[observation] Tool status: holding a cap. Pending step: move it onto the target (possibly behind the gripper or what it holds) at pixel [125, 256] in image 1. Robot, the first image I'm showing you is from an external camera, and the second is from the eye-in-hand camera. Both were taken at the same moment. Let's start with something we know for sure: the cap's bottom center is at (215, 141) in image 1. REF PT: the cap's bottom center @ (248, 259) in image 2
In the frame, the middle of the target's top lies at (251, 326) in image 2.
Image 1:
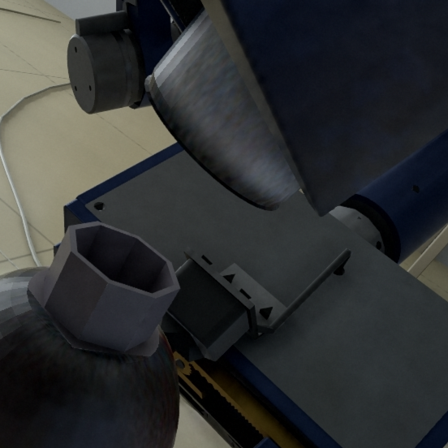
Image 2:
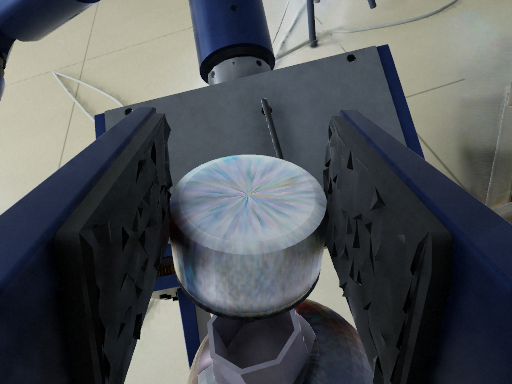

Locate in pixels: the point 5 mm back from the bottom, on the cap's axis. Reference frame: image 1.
(236, 119)

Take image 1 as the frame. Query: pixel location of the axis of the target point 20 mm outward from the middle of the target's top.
(169, 173)

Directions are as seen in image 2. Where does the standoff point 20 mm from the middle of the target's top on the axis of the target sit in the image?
(232, 283)

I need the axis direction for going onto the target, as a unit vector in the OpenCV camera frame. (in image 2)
[0.23, 0.72, 0.66]

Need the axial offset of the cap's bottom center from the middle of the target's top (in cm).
3.1

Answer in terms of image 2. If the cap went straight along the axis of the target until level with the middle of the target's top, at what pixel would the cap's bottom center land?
(275, 329)

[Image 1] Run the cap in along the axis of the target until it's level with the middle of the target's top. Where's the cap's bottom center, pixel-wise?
(138, 276)

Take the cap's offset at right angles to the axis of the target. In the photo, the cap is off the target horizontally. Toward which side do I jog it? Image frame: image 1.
The left side

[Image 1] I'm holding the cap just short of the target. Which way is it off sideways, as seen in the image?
Right.

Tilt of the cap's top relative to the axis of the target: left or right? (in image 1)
right

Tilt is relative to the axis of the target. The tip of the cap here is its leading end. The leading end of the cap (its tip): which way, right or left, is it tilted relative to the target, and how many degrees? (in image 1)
Left, 14°

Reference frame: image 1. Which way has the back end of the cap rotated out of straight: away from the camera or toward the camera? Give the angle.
Toward the camera, 4°

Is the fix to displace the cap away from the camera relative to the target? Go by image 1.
Yes

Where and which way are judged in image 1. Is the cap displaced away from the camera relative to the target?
No
